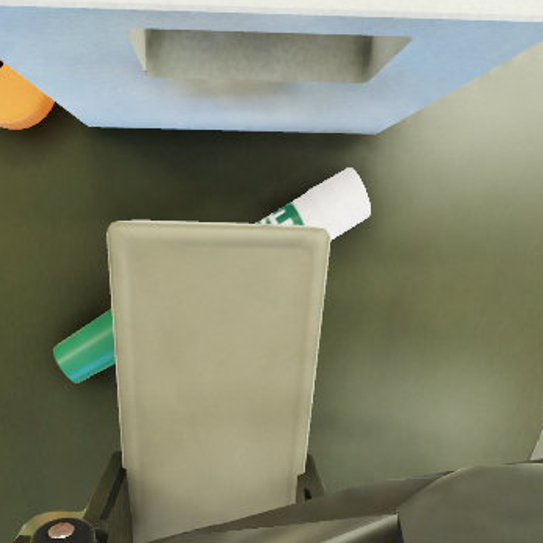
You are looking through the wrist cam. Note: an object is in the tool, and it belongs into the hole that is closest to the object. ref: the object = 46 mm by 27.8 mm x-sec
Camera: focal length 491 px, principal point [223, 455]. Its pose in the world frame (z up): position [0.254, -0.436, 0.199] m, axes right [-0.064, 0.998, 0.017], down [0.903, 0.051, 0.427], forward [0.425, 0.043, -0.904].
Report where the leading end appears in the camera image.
[219, 223]
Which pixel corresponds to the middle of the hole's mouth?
[263, 59]
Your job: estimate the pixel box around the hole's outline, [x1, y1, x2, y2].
[123, 27, 416, 83]
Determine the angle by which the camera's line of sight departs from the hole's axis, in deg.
76°
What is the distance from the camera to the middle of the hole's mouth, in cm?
12.2 cm
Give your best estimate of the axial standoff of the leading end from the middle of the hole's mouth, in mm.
29 mm
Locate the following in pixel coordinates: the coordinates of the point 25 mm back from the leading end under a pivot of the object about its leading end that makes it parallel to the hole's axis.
[218, 334]
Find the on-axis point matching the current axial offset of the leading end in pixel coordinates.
[255, 224]
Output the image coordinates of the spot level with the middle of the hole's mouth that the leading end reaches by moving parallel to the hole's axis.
[222, 66]
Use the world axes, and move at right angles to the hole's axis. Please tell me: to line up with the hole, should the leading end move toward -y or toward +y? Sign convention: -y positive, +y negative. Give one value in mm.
-8
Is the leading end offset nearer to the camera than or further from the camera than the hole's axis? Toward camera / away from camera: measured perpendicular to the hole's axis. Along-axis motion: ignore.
further
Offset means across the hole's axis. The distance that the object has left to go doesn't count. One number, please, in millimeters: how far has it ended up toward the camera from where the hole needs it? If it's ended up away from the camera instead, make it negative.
-5 mm
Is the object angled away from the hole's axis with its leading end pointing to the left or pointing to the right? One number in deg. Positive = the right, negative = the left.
1
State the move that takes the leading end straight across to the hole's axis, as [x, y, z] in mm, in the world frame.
[-0.3, 7.7, 5.2]
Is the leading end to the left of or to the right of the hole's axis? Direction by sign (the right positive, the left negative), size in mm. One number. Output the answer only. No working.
-8
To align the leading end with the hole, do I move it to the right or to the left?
right
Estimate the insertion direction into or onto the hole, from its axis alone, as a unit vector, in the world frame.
[-1.00, -0.04, 0.00]
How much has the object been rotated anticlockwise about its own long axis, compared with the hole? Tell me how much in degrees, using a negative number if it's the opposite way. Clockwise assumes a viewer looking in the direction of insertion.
1
